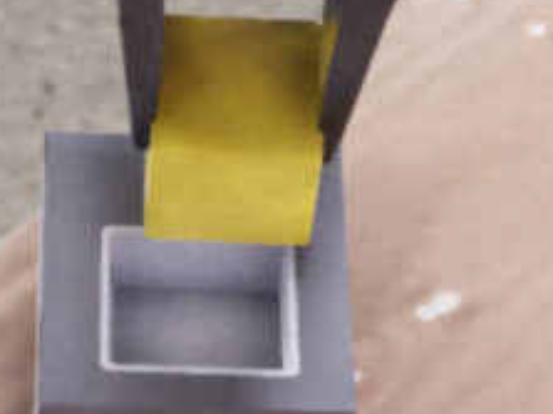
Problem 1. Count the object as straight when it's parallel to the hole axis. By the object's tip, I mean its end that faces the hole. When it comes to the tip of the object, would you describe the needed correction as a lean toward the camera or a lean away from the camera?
Toward
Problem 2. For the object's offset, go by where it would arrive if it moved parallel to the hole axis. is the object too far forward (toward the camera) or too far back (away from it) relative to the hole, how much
too far back, 21.2 mm
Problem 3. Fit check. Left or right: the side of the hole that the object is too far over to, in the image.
Right
